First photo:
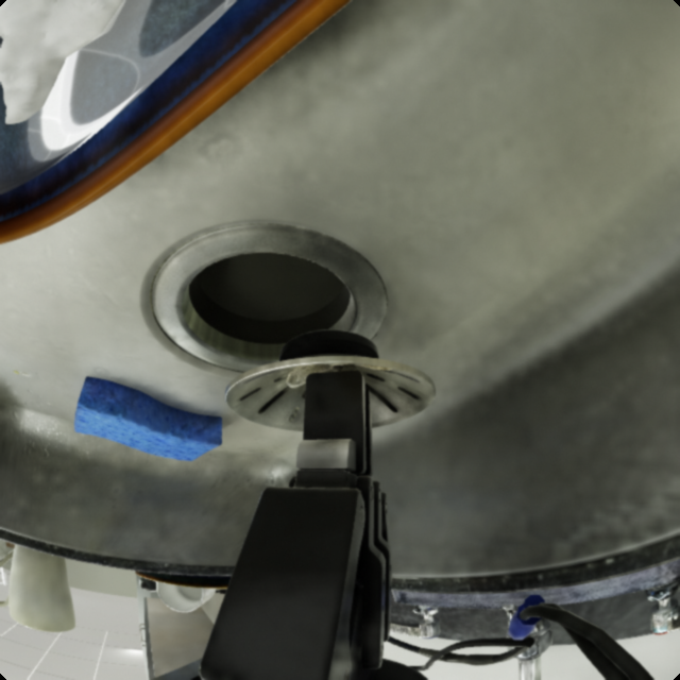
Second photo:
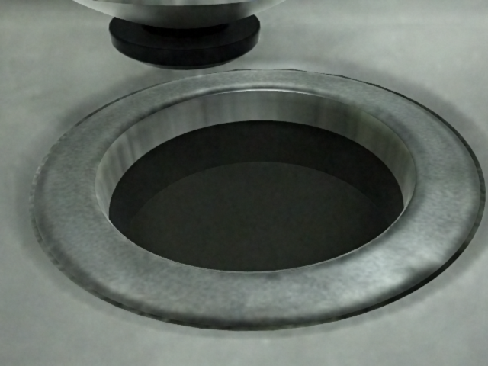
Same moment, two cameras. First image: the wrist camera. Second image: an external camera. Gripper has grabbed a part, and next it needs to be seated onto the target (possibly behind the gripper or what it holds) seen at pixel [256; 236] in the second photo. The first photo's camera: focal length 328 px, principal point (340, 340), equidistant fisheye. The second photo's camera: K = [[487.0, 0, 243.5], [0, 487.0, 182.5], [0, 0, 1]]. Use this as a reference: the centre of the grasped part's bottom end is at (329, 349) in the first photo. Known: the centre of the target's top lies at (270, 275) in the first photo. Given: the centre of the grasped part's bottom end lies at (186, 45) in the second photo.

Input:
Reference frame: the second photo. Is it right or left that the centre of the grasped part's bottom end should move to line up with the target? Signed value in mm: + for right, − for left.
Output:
16.2
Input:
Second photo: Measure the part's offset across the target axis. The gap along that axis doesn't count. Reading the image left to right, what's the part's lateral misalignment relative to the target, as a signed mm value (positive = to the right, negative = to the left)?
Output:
-16.2 mm
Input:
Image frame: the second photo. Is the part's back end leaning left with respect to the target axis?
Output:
No
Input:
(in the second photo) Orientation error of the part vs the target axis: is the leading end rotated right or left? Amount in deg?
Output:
Left, 3°
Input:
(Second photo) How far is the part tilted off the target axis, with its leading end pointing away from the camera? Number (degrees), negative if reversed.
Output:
1
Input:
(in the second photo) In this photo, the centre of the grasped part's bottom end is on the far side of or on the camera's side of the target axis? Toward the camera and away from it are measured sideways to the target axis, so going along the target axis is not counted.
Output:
Far side
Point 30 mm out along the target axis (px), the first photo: (268, 319)
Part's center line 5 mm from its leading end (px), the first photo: (329, 360)
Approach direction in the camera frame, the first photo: [-0.08, -0.84, 0.53]
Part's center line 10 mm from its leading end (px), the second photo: (184, 10)
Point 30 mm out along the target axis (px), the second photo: (253, 155)
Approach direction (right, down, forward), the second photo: [0.04, 0.81, 0.59]
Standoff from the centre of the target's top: 53.4 mm
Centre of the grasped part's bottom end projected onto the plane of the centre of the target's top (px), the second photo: (203, 193)
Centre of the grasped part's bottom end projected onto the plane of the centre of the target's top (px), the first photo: (322, 262)
